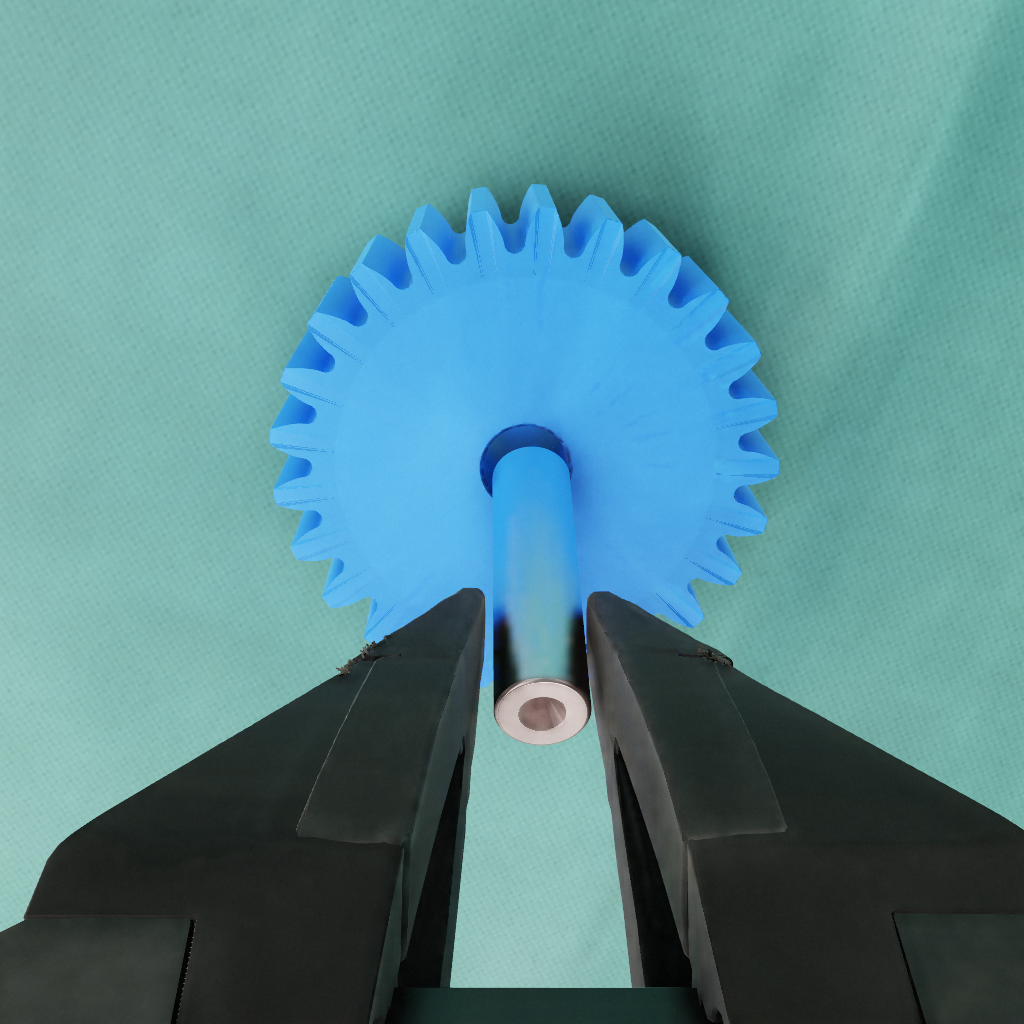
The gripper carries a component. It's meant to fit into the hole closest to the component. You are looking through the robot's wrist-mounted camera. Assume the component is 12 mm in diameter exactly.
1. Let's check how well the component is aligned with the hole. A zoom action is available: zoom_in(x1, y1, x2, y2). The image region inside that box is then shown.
zoom_in(380, 400, 690, 710)
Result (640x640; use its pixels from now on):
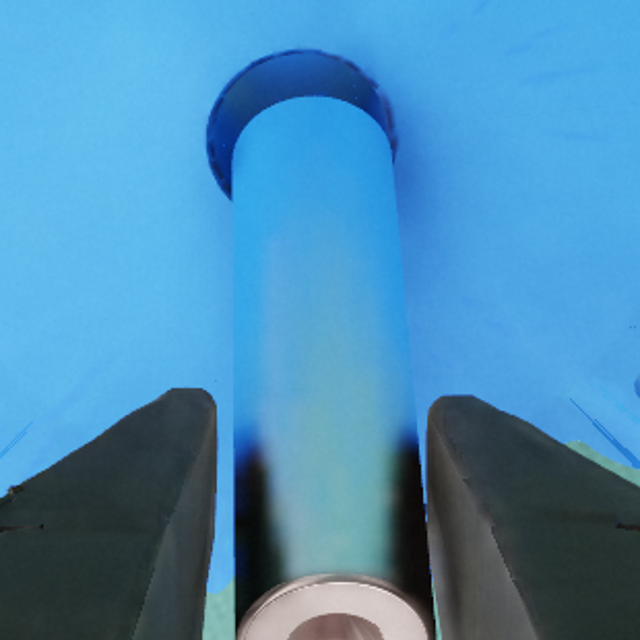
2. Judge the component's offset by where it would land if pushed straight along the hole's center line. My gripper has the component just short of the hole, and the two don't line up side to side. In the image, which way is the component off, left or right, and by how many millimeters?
Right, 0.6 mm
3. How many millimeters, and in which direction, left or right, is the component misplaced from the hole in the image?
0.6 mm, right
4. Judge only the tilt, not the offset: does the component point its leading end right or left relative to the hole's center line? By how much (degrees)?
2° right
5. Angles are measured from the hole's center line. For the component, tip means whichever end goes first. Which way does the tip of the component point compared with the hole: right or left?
Right
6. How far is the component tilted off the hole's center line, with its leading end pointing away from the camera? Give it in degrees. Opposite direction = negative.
-15
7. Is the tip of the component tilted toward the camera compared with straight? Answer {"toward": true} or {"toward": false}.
{"toward": true}
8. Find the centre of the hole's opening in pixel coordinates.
[301, 140]
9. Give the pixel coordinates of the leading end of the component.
[311, 158]
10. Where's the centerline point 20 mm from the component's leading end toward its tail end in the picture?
[320, 327]
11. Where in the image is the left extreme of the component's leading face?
[232, 165]
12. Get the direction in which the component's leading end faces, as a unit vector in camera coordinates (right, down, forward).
[-0.02, -0.60, 0.80]
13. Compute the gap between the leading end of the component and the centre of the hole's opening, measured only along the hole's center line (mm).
4.1
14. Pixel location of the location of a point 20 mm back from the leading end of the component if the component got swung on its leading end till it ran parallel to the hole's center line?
[323, 259]
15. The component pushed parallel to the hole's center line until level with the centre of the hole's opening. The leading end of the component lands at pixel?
[309, 140]
